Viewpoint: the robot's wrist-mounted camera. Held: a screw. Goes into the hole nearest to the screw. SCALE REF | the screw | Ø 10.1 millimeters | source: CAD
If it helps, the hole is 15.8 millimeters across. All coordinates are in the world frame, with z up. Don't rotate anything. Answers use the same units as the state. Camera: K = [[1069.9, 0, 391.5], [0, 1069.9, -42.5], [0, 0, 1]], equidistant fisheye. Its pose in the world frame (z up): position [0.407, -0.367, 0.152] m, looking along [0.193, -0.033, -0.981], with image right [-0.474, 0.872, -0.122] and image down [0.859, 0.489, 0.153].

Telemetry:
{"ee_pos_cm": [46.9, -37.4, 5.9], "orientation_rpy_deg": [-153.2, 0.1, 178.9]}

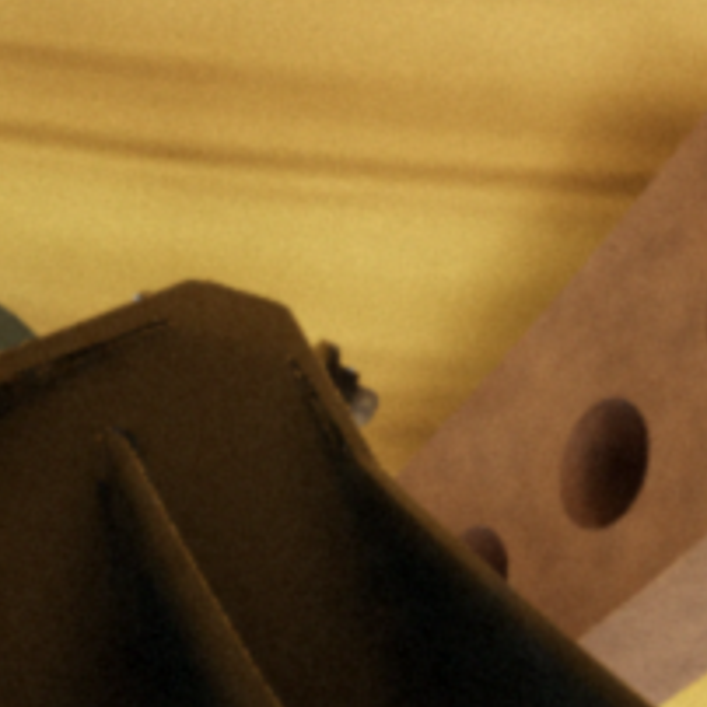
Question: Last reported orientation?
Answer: [-153.2, 0.1, 178.9]
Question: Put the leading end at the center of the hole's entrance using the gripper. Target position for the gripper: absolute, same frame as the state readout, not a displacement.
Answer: [46.6, -34.7, 5.3]
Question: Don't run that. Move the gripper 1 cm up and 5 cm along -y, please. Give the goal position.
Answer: [46.9, -42.4, 6.9]
